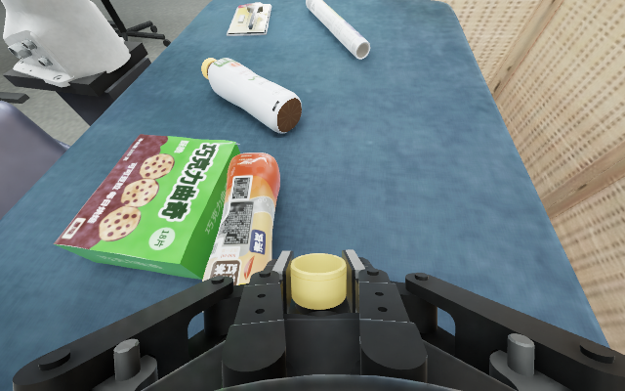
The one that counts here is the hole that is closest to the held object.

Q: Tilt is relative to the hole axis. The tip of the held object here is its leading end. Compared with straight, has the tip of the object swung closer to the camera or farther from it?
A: farther
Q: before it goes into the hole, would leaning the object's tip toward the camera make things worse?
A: no
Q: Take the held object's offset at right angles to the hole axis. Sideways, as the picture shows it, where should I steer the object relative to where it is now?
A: Further right
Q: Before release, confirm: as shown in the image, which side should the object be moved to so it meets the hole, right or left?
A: Right
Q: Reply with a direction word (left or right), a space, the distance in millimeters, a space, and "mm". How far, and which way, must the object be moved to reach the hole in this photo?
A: right 2.3 mm
